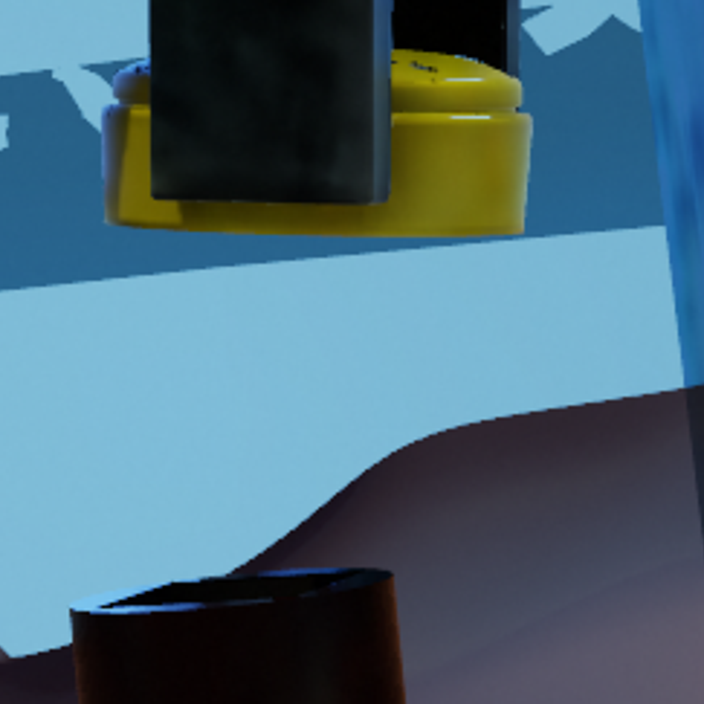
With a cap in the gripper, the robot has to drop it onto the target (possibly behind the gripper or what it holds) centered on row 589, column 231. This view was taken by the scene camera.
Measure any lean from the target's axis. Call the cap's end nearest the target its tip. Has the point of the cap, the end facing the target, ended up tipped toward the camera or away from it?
Away from it

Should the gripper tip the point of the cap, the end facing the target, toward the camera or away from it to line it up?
Toward the camera

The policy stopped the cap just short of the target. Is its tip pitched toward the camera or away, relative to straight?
Its tip is pitched away from the camera.

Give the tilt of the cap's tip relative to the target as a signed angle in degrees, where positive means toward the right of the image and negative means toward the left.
-7°

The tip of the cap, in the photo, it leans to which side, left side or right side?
left

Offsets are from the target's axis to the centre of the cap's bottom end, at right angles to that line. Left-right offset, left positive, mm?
-11 mm

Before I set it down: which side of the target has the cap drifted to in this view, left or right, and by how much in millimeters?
Right, 11 millimeters
